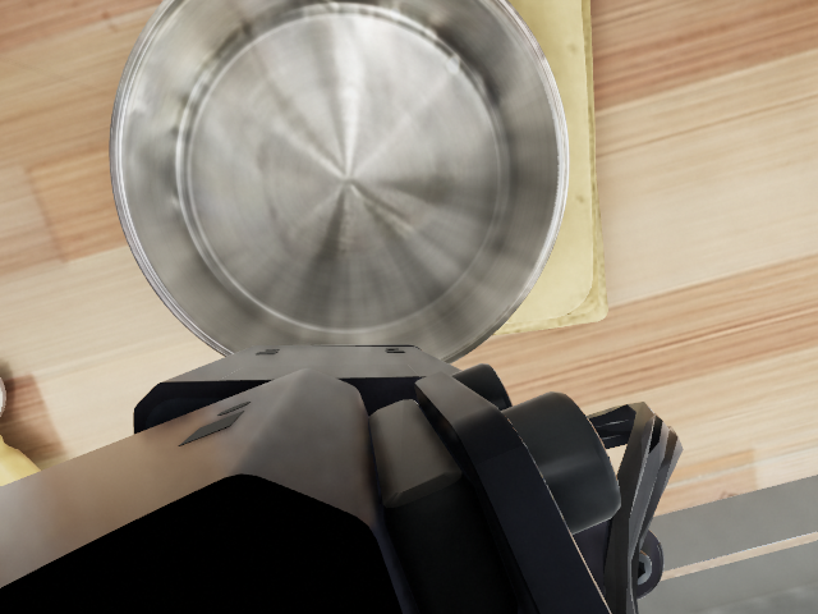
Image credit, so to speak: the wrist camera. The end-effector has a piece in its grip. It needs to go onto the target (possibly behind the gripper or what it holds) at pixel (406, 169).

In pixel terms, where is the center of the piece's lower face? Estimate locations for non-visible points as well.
(348, 177)
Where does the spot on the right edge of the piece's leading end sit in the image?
(512, 178)
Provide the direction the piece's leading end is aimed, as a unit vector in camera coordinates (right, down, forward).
[-0.08, -0.15, 0.99]
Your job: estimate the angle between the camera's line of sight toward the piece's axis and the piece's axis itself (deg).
3°
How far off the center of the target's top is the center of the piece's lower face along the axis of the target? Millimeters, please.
Hard to tell from nearly end-on: probably 11 to 30 mm. A side view would settle it.
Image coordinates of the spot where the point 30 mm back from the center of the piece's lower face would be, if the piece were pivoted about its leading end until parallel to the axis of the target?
(338, 183)
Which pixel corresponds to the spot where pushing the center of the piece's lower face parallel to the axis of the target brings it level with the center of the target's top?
(352, 175)
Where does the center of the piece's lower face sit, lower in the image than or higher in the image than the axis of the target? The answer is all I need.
Lower
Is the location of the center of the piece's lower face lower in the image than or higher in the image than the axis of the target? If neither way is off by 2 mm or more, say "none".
none
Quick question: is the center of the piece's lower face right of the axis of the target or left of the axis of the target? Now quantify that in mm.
Left, 15.8 mm
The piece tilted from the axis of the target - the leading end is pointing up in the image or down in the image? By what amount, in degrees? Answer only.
Down, 6°
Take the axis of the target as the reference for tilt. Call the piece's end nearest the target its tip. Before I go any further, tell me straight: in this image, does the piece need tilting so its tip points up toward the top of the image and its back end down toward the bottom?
Yes
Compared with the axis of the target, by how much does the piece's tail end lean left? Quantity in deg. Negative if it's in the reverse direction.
-4
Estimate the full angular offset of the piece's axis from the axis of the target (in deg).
7°
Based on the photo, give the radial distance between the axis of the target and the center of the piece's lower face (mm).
15.9 mm
